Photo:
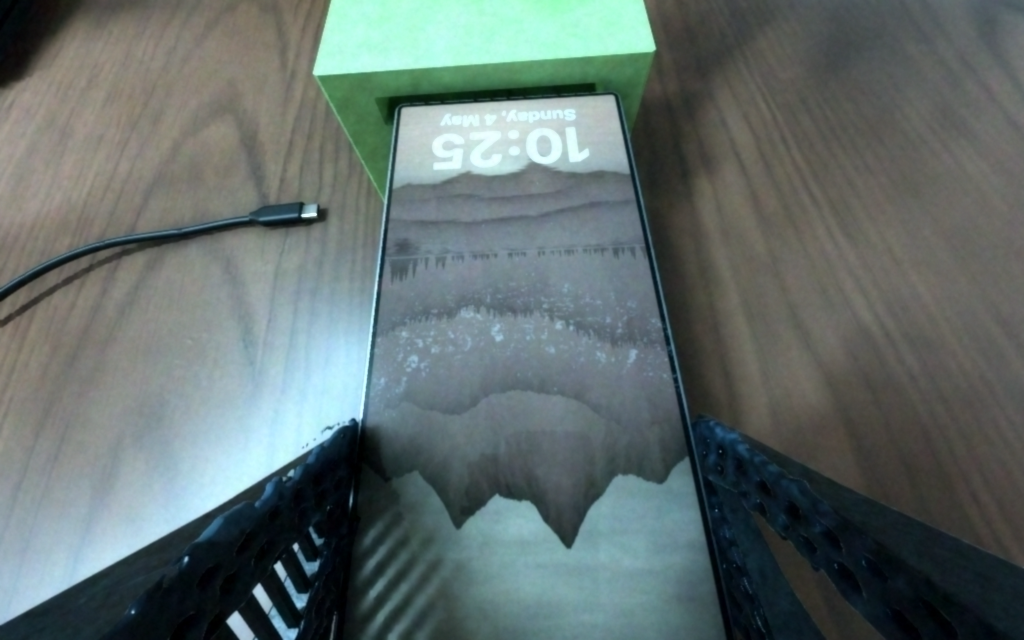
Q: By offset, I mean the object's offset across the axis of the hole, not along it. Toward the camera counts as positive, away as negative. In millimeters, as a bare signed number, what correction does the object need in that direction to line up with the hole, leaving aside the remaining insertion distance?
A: -2
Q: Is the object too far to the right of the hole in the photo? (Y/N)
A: Y
